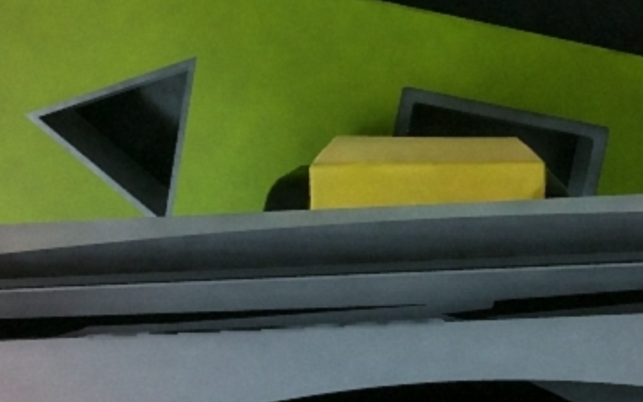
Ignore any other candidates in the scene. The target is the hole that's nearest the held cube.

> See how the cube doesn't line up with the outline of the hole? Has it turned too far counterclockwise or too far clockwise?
counterclockwise

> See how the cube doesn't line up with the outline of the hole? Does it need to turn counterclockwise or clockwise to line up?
clockwise

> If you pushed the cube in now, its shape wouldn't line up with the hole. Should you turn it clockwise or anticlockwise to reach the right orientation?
Turn it clockwise.

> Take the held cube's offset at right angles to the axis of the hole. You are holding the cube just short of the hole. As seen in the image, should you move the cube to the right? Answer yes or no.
Yes

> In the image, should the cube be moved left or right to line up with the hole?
Right

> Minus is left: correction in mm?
10.9 mm

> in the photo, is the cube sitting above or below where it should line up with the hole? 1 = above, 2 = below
2
